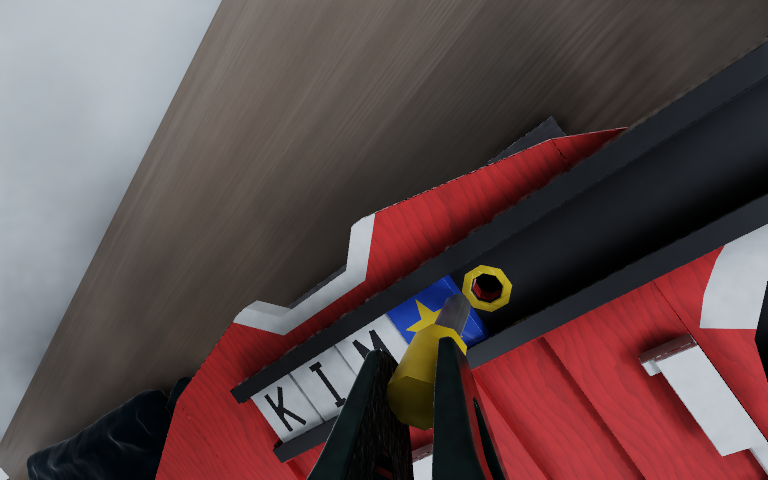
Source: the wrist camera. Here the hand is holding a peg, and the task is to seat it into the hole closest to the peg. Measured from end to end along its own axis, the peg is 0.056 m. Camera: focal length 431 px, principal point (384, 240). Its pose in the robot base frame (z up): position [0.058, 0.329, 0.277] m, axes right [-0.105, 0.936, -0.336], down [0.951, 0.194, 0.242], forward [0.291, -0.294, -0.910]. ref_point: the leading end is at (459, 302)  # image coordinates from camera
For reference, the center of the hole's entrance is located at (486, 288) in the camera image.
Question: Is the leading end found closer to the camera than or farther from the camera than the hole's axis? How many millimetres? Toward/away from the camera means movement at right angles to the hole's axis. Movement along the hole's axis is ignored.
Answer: 5 mm farther

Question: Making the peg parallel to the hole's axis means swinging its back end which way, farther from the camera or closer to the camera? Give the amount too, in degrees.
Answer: 6° closer

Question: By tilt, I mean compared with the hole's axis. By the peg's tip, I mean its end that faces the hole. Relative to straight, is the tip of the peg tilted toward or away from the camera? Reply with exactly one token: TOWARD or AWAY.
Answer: TOWARD

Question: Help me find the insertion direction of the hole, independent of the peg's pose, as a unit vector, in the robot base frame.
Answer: [0.00, 0.00, -1.00]

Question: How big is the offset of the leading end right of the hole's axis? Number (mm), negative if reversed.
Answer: -7

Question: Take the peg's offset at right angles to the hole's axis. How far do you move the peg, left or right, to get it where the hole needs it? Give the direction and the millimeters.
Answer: 7 mm right

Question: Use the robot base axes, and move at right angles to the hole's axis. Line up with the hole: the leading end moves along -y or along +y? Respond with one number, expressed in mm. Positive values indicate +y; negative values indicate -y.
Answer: 8

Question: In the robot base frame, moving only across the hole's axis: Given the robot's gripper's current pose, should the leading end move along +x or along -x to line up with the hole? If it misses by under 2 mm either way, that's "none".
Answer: -x

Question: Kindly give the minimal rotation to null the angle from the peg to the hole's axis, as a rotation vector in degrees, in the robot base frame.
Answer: [-1, -6, 0]

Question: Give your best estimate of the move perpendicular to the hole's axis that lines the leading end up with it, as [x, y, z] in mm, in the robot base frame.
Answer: [-3.3, 8.0, 0.0]

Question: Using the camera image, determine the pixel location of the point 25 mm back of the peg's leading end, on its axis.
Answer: (443, 338)

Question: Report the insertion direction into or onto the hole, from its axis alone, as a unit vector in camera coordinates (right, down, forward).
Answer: [0.34, -0.24, 0.91]

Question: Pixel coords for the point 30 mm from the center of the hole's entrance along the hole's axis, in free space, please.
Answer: (475, 320)

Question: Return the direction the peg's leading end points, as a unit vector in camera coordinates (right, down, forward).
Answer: [0.36, -0.34, 0.87]

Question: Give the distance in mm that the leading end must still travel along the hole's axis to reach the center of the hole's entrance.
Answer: 11 mm

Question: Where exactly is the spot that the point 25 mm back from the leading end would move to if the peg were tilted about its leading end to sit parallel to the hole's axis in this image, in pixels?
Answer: (445, 331)

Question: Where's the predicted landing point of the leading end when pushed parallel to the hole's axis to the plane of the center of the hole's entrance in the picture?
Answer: (464, 291)
